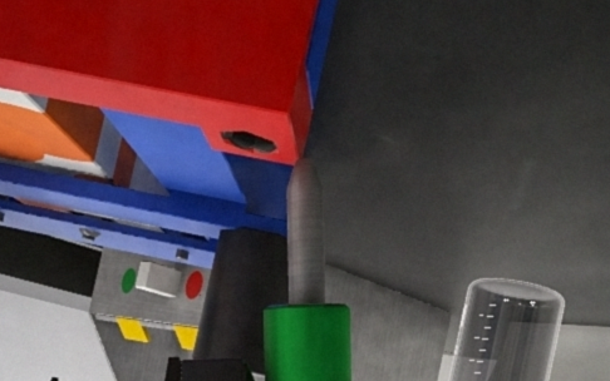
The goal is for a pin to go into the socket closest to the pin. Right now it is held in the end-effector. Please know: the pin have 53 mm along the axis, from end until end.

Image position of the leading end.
(304, 159)
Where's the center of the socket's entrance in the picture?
(249, 142)
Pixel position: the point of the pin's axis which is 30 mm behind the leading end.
(308, 342)
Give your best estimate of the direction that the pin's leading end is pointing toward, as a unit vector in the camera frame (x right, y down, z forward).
[-0.02, -1.00, -0.03]
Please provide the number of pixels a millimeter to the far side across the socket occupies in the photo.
1.9
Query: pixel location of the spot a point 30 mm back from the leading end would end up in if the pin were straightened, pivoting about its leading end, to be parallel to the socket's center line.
(265, 337)
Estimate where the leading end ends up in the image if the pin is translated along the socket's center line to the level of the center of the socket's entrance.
(305, 155)
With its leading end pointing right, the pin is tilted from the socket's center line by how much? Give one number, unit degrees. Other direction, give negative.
-14
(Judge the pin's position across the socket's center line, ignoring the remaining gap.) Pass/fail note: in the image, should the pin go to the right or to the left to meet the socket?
To the left
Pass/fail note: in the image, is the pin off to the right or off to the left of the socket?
Off to the right
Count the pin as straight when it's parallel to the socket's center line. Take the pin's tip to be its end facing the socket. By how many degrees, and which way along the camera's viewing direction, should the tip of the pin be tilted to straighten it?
2° away from the camera
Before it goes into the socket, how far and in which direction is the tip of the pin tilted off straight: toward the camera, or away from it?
2° toward the camera
